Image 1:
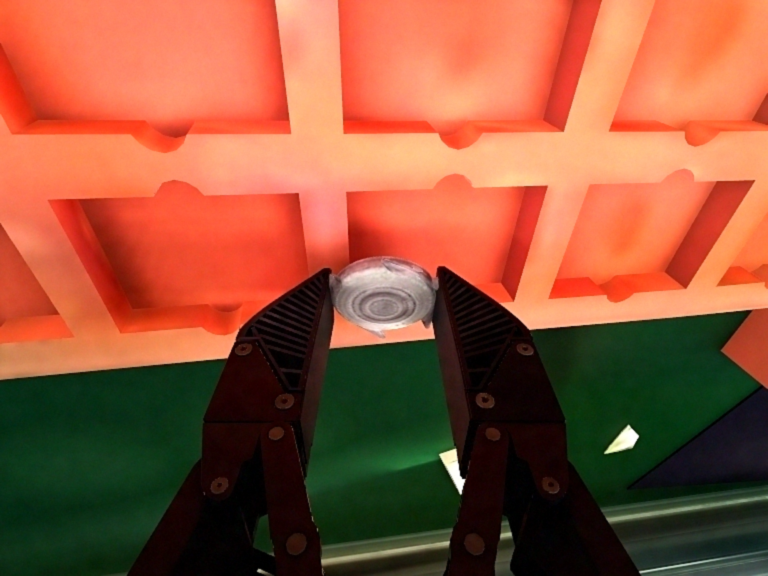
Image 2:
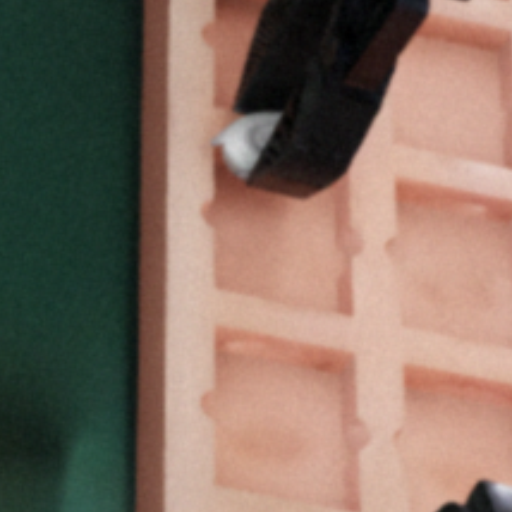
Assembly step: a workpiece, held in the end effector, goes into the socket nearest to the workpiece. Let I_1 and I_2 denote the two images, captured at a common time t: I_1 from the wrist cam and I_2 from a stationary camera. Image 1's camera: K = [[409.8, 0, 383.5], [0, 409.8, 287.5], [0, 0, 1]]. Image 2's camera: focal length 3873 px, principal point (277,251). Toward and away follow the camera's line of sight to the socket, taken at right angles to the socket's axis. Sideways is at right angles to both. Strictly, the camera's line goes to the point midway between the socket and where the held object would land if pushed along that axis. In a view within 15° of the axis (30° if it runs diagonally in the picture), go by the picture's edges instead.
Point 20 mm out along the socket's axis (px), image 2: (300,197)
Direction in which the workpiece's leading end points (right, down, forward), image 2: [-0.10, 0.73, 0.67]
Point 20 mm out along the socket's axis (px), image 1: (456,280)
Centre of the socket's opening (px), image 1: (442,253)

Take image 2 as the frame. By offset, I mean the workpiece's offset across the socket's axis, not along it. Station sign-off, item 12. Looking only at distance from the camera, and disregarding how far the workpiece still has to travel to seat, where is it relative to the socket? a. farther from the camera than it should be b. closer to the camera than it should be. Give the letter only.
a

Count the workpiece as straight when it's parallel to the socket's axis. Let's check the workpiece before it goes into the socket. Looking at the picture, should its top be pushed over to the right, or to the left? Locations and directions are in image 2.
Right

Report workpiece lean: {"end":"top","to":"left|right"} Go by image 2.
{"end":"top","to":"left"}
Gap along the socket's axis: 9.9 mm
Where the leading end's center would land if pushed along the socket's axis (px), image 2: (263,172)

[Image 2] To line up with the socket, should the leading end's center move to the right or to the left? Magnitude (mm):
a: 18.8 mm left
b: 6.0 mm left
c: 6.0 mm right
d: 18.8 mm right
d

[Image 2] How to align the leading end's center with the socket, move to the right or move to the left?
Right
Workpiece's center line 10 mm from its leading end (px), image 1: (383,307)
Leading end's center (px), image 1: (383,287)

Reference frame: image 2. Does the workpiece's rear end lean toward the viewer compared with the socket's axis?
No

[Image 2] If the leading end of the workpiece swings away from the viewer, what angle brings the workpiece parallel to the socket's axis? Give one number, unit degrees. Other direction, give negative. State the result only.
2
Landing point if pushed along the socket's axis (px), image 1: (379,273)
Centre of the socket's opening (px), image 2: (282,226)
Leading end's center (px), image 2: (271,157)
